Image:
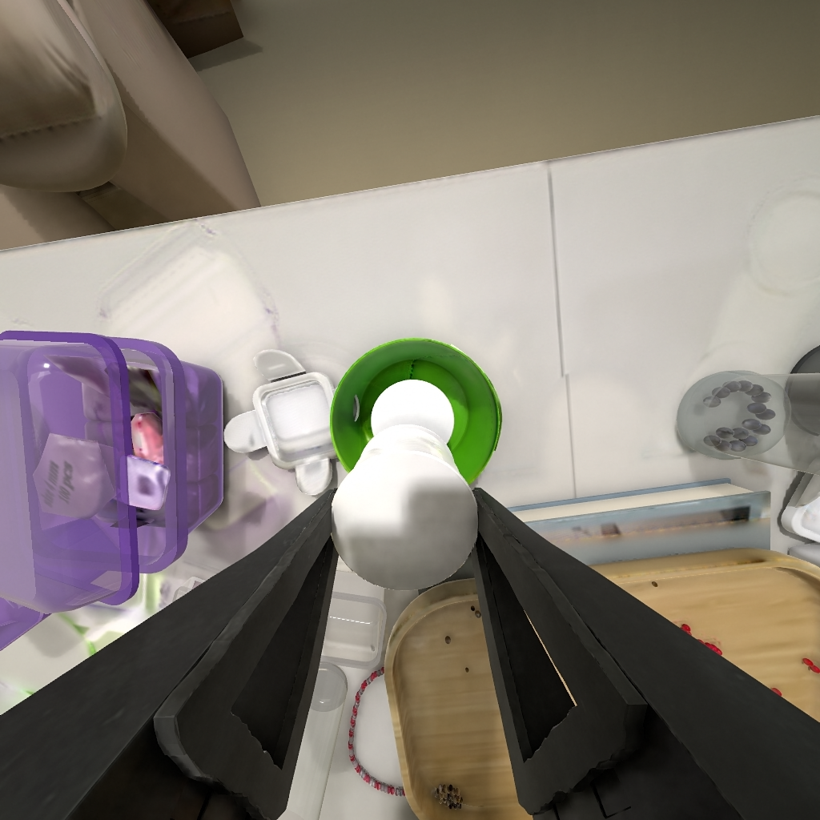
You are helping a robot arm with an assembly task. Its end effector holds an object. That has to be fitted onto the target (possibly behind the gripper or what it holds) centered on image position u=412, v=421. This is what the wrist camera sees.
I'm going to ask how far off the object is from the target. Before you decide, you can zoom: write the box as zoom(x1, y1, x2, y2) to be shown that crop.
zoom(230, 320, 500, 590)
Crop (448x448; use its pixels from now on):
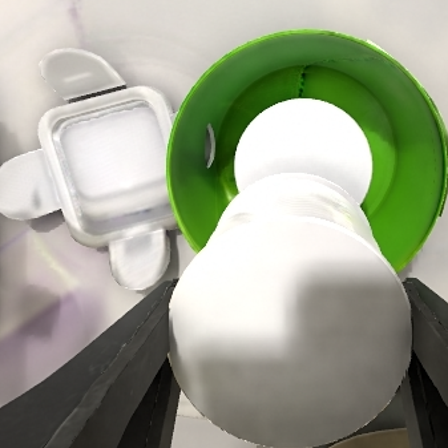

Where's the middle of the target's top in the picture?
[303, 168]

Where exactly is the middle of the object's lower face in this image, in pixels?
[293, 250]

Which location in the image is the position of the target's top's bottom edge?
[303, 236]

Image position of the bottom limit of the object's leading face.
[293, 325]

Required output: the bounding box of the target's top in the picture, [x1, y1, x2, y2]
[234, 98, 373, 235]

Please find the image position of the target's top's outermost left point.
[233, 168]

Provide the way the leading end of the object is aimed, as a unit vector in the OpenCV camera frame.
[0.00, -0.13, 0.99]

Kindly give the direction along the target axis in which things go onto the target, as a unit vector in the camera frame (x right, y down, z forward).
[0.02, -0.10, 0.99]

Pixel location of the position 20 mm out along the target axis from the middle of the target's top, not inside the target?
[302, 178]

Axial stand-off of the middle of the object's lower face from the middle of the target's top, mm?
Can't tell exactly when looking along the axis: probably 15 to 30 mm. A side view would settle it.

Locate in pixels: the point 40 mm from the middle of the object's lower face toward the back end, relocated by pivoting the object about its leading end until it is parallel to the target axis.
[287, 318]

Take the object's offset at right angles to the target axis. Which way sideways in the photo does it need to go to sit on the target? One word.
right

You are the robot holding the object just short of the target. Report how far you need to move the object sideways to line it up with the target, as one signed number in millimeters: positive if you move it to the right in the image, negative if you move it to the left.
+3 mm

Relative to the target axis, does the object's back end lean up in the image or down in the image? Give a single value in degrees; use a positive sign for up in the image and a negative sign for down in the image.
-1

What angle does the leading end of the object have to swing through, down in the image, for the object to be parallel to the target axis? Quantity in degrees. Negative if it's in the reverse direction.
+1

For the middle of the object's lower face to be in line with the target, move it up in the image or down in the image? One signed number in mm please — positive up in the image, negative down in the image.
+22

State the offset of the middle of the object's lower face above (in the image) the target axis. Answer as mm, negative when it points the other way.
-22
